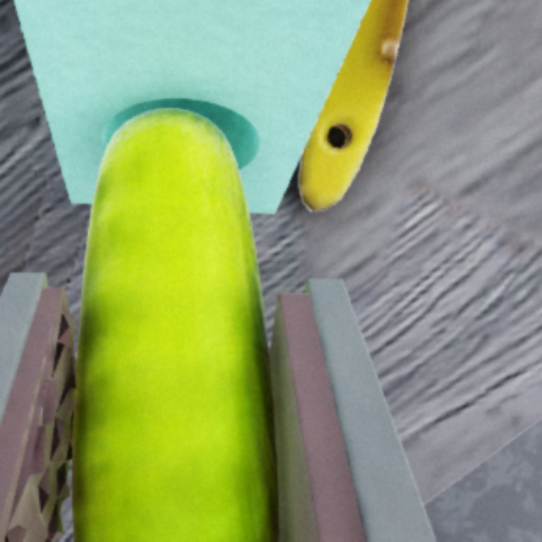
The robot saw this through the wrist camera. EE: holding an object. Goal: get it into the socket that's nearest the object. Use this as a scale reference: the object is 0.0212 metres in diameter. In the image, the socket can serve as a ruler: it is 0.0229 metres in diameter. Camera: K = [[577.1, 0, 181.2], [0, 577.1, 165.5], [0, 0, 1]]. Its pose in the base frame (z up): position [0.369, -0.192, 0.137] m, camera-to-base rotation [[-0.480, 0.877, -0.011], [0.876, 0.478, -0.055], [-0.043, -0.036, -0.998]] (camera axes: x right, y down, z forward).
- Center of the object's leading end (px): x=167, y=127
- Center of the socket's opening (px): x=180, y=144
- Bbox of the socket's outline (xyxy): [102, 98, 259, 181]
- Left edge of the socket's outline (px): x=102, y=140
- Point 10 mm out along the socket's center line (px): x=178, y=206
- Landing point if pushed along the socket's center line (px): x=168, y=122

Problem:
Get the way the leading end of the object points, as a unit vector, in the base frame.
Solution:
[-0.76, -0.47, -0.45]

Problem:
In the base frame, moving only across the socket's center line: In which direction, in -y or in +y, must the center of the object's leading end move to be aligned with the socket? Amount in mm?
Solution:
2.7 mm +y

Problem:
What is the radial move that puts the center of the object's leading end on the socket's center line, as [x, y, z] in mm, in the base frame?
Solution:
[1.7, 2.7, -5.3]

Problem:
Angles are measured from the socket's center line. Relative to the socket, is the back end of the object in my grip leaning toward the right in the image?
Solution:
Yes

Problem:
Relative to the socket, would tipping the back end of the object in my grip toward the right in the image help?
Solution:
No

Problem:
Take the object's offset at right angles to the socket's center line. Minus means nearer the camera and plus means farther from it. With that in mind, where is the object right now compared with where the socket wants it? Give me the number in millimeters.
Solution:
-5.8 mm
